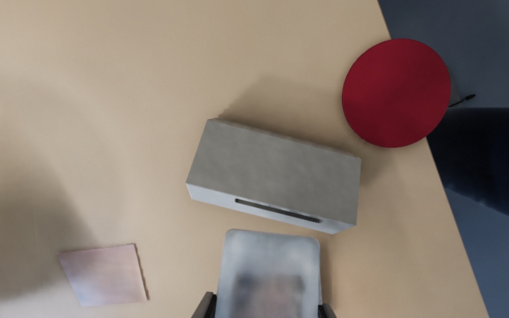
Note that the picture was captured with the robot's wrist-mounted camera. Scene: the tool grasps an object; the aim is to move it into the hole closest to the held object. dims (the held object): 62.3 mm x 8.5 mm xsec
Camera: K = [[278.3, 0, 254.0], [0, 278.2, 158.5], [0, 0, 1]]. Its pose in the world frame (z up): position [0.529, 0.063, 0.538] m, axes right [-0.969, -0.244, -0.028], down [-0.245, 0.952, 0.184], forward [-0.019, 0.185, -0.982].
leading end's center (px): (272, 232)
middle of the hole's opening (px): (278, 211)
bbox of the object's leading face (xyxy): [228, 228, 316, 237]
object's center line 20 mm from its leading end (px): (269, 265)
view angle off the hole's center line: 75.7°
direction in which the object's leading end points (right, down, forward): [0.10, -0.94, 0.33]
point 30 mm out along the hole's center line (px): (270, 253)
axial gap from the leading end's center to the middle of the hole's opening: 18 mm
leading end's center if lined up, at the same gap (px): (274, 236)
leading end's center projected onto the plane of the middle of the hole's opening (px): (277, 206)
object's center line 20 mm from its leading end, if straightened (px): (266, 264)

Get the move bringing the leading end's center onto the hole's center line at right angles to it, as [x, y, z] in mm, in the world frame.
[-3.2, 6.2, -9.0]

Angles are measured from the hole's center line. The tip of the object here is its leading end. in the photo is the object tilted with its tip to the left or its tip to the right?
left

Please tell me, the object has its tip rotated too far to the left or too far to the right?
Too far to the left.

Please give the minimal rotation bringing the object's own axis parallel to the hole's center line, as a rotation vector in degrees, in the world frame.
[4, 4, -6]

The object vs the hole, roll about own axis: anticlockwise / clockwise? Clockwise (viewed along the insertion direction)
anticlockwise

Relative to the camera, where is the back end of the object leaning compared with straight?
Away from the camera

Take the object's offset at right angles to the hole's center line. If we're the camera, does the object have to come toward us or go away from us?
away from us

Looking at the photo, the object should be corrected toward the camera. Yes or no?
No

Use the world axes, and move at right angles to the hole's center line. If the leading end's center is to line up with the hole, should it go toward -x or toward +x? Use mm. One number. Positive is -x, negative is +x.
+3

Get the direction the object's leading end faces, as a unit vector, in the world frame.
[0.13, -0.85, -0.50]
